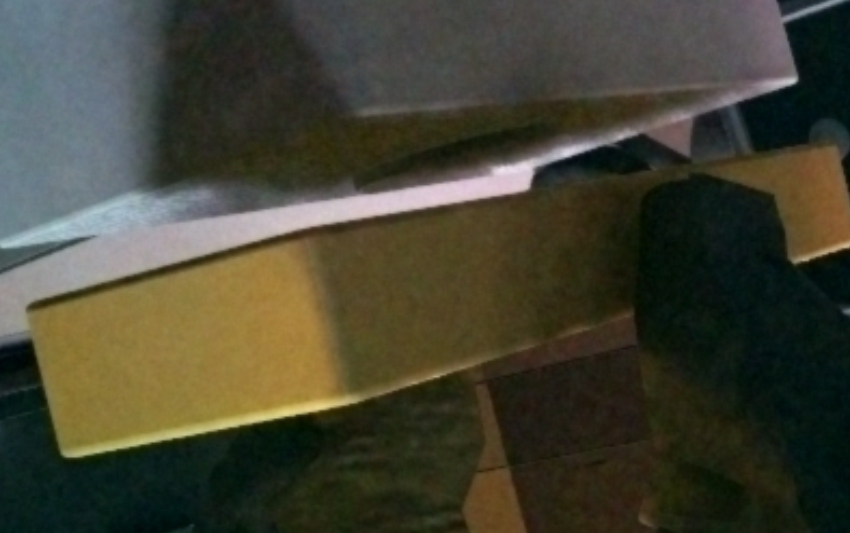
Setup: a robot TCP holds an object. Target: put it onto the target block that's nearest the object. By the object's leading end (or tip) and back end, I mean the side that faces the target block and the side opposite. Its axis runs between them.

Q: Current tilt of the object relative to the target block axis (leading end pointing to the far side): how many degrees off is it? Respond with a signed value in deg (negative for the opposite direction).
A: -1
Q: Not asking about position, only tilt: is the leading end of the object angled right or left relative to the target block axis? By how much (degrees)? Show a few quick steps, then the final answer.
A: Leading end at (507, 199)
10 mm back along its center line: (536, 323)
If it were straight, that would be at (540, 322)
The difference has a component of 4.4 px left
At about 12.76 px/mm, that's 4.4 / 12.76 = 0.3 mm
Its back end leans asin(0.3 / 10) = 2° that way, so its leading end points right
=> 2° right
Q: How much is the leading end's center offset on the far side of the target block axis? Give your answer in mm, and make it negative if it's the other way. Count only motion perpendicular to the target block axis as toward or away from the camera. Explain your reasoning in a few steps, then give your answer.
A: Leading end at (507, 199), target block at (465, 165)
Gap along the axis ≈ 4.4 mm
Pushed straight on, it lands at (493, 145)
Its miss has a component of 12.3 px to the near side
Scale that way ≈ 1.13 px/mm
Offset = 12.3 / 1.13 = 10.9 mm
=> -10.9
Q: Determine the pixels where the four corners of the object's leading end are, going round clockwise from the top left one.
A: (9, 299), (306, 217), (838, 133), (616, 189)
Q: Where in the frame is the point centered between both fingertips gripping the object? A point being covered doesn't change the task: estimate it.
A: (551, 204)
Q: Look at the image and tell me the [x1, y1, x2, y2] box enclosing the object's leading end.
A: [9, 133, 838, 299]
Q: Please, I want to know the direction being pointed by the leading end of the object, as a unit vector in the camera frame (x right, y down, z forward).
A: [-0.23, -0.97, 0.02]
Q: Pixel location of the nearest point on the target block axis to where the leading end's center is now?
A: (478, 215)
